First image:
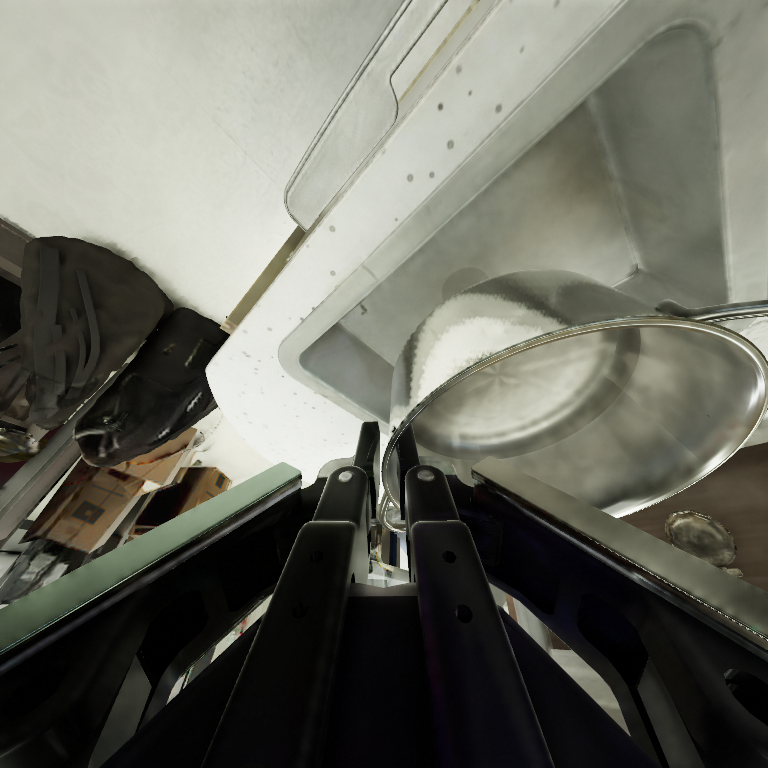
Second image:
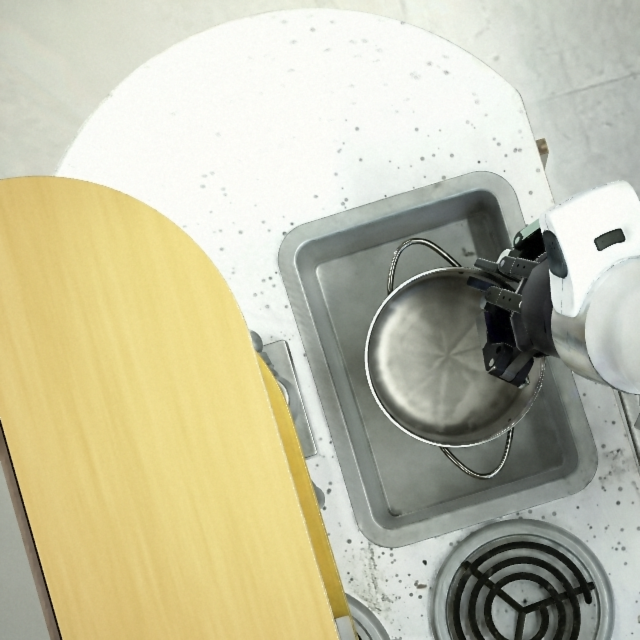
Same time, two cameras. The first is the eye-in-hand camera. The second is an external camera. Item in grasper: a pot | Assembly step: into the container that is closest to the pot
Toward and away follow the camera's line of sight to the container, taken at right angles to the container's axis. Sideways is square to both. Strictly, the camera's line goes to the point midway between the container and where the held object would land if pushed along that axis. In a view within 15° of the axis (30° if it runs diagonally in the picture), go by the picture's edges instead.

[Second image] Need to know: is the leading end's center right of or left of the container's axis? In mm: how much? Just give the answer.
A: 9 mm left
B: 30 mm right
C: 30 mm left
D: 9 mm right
D

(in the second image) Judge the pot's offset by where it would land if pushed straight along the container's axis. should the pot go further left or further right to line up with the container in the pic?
further left

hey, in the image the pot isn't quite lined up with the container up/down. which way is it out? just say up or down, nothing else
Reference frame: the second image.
down

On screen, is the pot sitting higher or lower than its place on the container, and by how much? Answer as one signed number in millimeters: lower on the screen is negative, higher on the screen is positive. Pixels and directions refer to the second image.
-1 mm

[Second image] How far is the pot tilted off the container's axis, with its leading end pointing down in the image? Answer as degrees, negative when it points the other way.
-6.4

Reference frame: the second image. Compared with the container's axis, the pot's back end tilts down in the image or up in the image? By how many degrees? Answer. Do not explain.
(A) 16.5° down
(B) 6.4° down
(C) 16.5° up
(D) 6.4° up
B

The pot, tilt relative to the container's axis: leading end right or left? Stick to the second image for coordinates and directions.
left
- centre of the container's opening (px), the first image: (486, 346)
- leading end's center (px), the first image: (497, 373)
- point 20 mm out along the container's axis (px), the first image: (492, 368)
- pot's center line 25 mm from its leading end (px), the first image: (513, 405)
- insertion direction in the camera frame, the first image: [0.05, -0.74, 0.67]
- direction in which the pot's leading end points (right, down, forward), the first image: [-0.01, -0.65, 0.76]
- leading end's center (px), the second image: (447, 355)
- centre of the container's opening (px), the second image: (436, 357)
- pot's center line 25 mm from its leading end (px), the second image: (450, 356)
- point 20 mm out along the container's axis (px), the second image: (436, 355)
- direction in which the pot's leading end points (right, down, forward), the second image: [-0.03, -0.01, 1.00]
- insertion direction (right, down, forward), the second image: [0.05, 0.10, 0.99]
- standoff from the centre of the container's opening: 33 mm
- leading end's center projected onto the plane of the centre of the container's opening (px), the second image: (448, 359)
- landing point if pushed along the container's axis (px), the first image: (485, 336)
